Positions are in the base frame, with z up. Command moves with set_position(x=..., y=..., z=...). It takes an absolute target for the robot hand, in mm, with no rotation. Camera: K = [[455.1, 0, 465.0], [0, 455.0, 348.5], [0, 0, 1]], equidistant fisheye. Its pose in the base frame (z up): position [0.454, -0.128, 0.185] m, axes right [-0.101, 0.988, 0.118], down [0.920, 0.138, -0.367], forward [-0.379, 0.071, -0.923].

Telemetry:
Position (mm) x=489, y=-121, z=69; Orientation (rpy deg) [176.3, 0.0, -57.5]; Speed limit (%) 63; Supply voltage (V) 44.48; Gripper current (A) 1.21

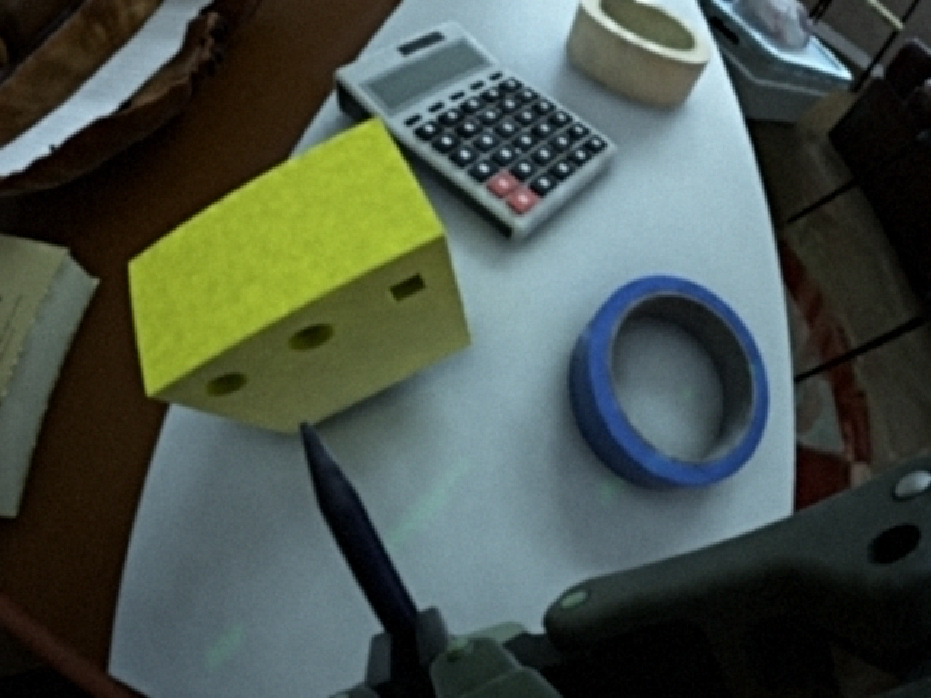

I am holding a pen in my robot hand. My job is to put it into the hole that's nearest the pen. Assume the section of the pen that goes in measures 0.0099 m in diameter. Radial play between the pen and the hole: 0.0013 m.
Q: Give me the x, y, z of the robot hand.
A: x=489, y=-121, z=69
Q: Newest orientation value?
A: [176.3, 0.0, -57.5]
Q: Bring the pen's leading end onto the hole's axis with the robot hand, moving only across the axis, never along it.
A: set_position(x=484, y=-114, z=67)
